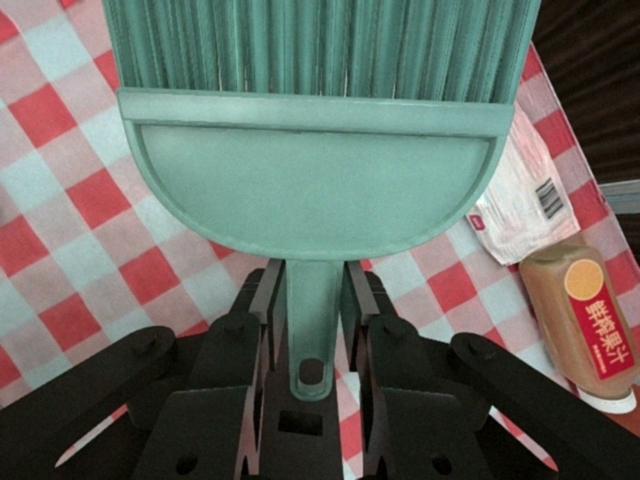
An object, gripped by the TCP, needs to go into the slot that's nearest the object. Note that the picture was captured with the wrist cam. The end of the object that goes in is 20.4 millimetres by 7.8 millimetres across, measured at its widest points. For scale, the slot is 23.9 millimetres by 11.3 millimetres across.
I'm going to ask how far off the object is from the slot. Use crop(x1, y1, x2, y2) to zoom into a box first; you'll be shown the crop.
crop(160, 260, 380, 480)
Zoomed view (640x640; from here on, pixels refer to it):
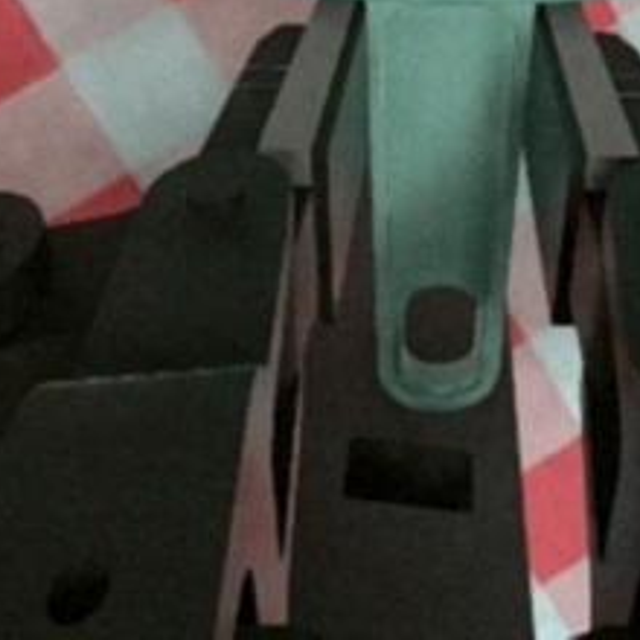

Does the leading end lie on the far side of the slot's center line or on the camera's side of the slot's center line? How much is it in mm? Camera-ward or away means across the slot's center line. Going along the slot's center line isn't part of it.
camera's side, 0.5 mm

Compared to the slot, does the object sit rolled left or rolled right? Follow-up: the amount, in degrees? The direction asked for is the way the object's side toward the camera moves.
0°

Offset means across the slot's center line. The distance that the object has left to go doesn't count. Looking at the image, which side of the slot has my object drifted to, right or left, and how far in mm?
Right, 0.8 mm

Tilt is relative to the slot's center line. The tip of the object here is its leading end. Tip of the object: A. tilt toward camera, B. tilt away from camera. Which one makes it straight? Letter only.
A

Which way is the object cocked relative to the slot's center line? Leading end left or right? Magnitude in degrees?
right, 10°

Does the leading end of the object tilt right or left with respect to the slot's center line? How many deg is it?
right, 10°

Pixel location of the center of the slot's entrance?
(410, 472)

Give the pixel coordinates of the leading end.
(437, 392)

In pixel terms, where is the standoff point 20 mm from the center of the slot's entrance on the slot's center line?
(431, 398)

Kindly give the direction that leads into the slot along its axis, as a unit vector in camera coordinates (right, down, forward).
[-0.21, 0.91, 0.36]

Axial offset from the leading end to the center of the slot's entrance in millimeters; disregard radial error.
22.6 mm

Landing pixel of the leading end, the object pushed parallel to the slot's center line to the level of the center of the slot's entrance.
(413, 477)
